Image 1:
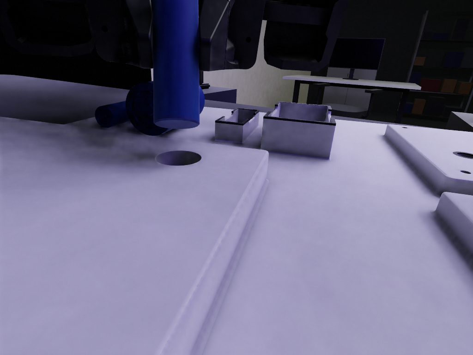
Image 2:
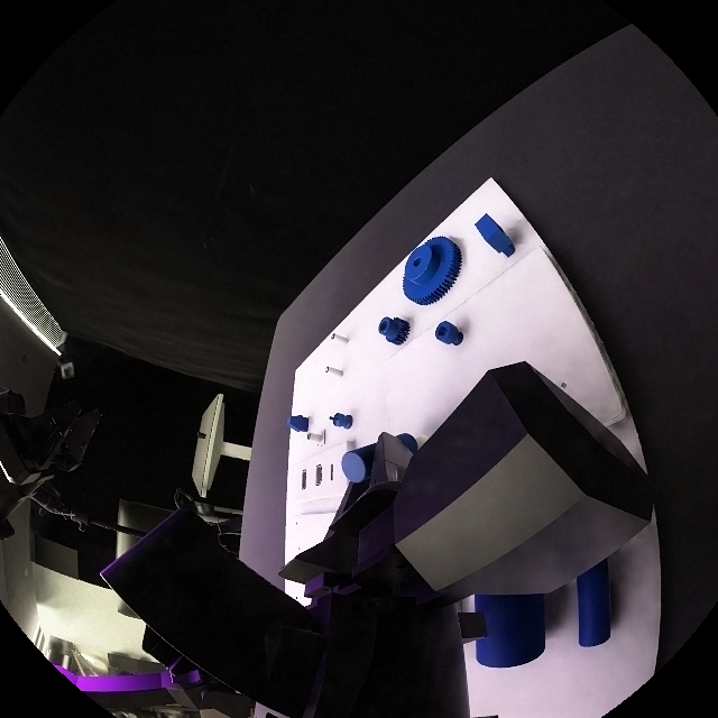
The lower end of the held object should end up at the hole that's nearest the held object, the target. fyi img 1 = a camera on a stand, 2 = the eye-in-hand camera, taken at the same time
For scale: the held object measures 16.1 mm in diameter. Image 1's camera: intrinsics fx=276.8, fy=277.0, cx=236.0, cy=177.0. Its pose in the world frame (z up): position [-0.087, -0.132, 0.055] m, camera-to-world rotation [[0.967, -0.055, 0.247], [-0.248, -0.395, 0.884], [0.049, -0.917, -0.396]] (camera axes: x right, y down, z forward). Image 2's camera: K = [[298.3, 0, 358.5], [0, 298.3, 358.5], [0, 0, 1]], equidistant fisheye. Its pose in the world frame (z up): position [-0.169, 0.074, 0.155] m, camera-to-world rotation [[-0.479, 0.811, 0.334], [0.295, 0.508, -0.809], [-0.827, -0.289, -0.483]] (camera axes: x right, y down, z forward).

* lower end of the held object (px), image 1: [177, 124]
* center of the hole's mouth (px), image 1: [178, 157]
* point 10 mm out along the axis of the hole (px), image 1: [177, 131]
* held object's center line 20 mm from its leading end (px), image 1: [176, 69]
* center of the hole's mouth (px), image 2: [421, 448]
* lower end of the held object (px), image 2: [406, 445]
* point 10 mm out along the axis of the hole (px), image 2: [409, 446]
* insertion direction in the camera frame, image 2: [0.83, 0.29, 0.48]
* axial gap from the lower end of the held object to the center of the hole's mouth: 12.4 mm
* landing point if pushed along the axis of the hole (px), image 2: [421, 447]
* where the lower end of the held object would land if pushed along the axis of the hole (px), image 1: [178, 157]

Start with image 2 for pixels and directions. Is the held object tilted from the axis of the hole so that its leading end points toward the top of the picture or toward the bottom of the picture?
up

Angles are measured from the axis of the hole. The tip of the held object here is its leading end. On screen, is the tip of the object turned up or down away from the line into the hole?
up

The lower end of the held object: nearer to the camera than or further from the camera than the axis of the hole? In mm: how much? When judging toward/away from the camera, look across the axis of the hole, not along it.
0.1 mm further

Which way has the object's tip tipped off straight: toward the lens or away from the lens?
Away from the lens, by 17.9°.
